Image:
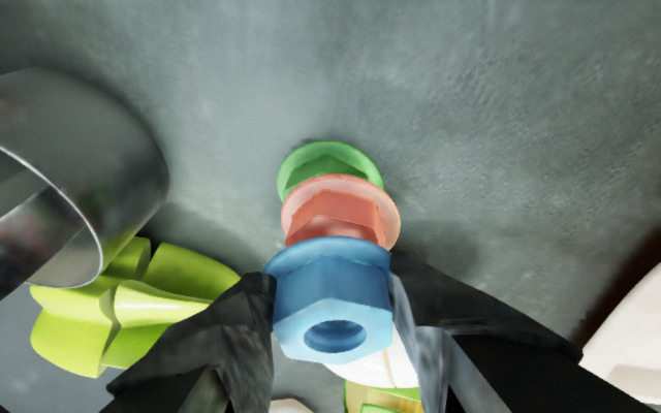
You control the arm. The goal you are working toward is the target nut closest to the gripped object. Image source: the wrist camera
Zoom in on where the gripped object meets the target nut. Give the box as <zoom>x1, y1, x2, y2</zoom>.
<zoom>180, 170, 420, 410</zoom>
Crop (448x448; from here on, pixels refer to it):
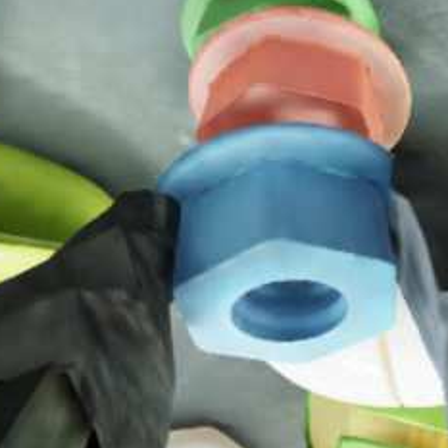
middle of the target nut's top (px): x=287, y=159
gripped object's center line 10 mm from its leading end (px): x=287, y=286
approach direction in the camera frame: [0.12, -0.61, 0.79]
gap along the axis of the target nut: 8 mm
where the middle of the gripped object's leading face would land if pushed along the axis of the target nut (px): x=290, y=167
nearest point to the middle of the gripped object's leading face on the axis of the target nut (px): x=280, y=206
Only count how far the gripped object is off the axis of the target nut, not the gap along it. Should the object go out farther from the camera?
No
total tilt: 10.0°
